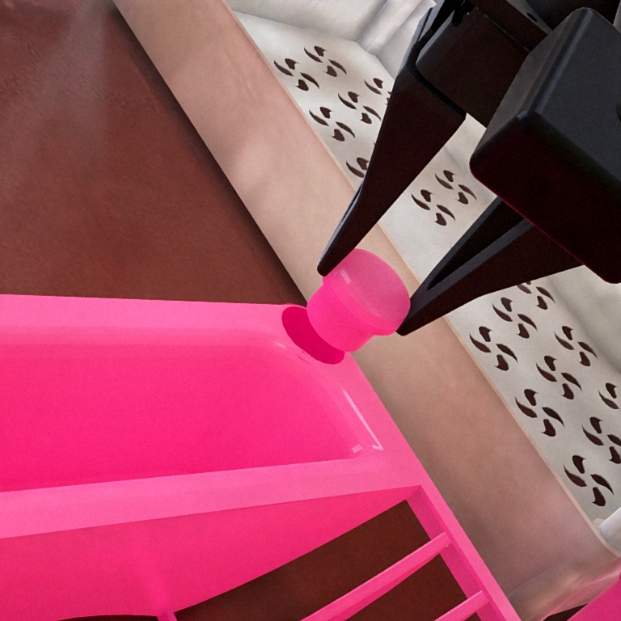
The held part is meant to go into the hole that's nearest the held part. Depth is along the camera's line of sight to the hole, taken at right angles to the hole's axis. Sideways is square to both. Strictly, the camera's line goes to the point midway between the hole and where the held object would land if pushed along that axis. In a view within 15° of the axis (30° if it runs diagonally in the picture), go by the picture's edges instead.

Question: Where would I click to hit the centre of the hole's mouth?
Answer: [313, 335]
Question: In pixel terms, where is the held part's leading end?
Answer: [336, 322]
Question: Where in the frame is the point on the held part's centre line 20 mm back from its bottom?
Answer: [374, 284]
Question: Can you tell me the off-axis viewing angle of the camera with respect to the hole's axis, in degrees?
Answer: 60°
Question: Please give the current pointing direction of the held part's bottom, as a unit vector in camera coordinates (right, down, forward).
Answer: [-0.56, 0.58, 0.59]
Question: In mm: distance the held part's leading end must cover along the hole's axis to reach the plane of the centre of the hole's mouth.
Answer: 8.7 mm
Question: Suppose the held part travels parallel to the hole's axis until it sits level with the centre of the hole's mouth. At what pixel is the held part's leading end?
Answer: [320, 340]
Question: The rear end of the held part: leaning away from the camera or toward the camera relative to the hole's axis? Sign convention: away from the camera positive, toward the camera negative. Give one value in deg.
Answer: -7
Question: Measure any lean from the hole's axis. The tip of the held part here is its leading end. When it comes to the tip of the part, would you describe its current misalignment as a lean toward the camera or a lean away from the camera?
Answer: Away
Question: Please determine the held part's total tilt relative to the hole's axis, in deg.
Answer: 7°
